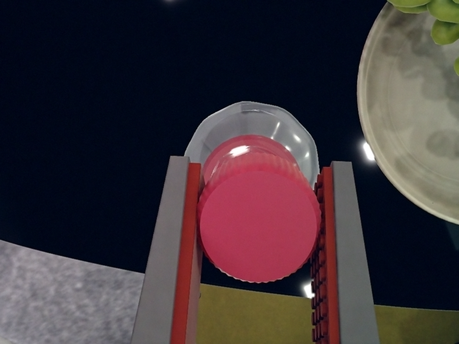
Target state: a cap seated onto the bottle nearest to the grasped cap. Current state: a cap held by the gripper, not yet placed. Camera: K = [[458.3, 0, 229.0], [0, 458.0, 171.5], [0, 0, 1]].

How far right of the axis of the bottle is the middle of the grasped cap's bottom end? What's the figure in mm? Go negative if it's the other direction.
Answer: +1.9
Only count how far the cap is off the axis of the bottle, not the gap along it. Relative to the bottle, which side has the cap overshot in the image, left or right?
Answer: Right
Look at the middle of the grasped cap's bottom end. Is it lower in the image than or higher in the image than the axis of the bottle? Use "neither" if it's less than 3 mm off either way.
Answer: lower
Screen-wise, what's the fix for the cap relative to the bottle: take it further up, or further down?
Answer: Take it further up on the screen.
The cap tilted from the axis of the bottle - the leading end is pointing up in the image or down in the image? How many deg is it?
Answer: up, 7 deg
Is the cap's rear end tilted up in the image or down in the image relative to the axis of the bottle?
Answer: down
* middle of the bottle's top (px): [250, 192]
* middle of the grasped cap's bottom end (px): [257, 208]
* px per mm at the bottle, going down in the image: 3.6
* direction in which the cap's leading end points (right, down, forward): [0.06, -0.20, 0.98]
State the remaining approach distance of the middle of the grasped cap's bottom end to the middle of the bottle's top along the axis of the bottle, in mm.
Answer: Can't tell exactly from nearly end-on: probably 0 to 9 mm. A look from the side would help.
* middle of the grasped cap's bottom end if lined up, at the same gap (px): [250, 194]
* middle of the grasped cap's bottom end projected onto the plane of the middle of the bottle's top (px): [257, 206]
